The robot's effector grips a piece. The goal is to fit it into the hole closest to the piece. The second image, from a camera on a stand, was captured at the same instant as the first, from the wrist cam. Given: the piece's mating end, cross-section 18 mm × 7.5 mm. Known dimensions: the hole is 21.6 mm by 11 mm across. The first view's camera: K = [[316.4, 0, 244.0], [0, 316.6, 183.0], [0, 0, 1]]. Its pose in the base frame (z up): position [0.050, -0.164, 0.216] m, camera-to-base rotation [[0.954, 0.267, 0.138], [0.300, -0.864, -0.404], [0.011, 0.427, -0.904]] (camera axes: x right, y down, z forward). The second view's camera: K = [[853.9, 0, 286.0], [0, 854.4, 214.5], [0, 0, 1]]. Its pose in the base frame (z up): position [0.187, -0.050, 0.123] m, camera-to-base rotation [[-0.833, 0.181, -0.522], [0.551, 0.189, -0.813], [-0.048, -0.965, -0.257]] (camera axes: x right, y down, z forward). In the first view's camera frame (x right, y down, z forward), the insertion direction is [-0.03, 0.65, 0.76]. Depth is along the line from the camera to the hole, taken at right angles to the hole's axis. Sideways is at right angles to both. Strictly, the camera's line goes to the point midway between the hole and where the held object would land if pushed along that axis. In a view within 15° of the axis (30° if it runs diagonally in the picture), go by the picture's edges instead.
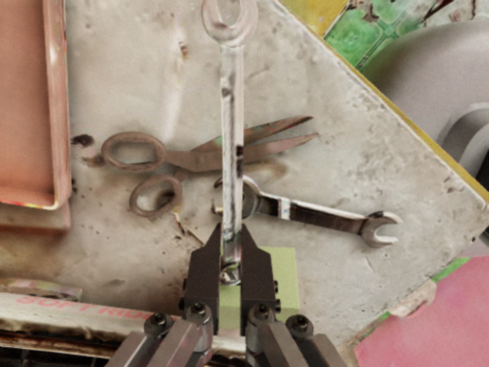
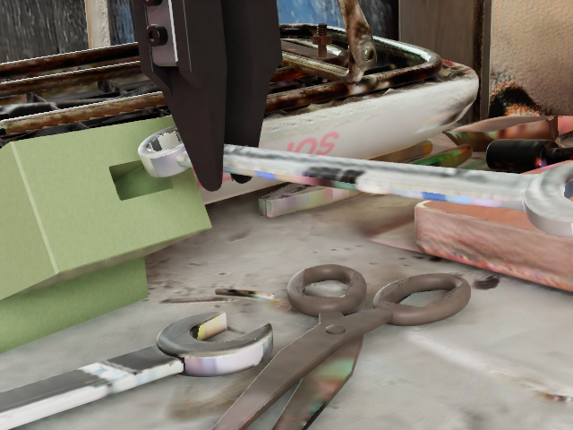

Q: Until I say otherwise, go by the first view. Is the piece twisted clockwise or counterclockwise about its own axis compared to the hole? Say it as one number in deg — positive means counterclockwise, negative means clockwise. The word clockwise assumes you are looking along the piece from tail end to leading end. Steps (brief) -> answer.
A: Across its leading end, its midline runs from [223, 283] to [239, 279]
Matched to the hole, that would run from [222, 281] to [240, 281]
So it's rolled about 23° counterclockwise
Final answer: 23
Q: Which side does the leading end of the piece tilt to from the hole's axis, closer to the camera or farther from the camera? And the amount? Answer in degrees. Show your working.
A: Leading end at [231, 281]
50 mm back along its center line: [230, 204]
If it were straight, that would be at [231, 234]
The difference has a component of 35.2 px farther from the camera
At about 1.76 px/mm, that's 35.2 / 1.76 = 20.0 mm
Its tail end leans asin(20.0 / 50) = 24° that way, so its leading end points closer to the camera
Final answer: Closer, 24°
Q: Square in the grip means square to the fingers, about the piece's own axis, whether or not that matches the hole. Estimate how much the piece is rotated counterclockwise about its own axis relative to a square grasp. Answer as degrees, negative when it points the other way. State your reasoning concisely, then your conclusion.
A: Across its leading end, its midline runs from [223, 283] to [239, 279]
Square in the fingers, that would run from [222, 281] to [240, 281]
So it's rolled about 22° counterclockwise
Final answer: 22
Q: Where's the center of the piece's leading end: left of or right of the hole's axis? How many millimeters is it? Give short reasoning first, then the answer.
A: Leading end at [231, 281], hole at [232, 276]
Gap along the axis ≈ 8.1 mm
Pushed straight in, it lands at [231, 287]
Its miss has a component of 1.1 px left
Scale that way ≈ 1.69 px/mm
Offset = 1.1 / 1.69 = 0.7 mm
Final answer: Left, 0.7 mm
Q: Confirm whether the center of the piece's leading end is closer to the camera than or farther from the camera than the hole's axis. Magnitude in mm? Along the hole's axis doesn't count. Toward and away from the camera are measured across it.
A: Closer, 6.7 mm
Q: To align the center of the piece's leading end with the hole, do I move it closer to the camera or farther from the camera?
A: Farther
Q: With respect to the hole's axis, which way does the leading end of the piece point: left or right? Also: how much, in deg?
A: 0°
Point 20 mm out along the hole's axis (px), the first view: [232, 260]
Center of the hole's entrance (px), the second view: [142, 177]
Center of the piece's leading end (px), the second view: [150, 148]
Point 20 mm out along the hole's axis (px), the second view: [180, 157]
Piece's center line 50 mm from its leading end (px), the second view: [275, 162]
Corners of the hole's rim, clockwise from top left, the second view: [107, 166], [162, 155], [174, 187], [120, 201]
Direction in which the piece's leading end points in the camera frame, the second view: [-0.77, -0.12, 0.63]
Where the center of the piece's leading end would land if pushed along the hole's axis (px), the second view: [135, 157]
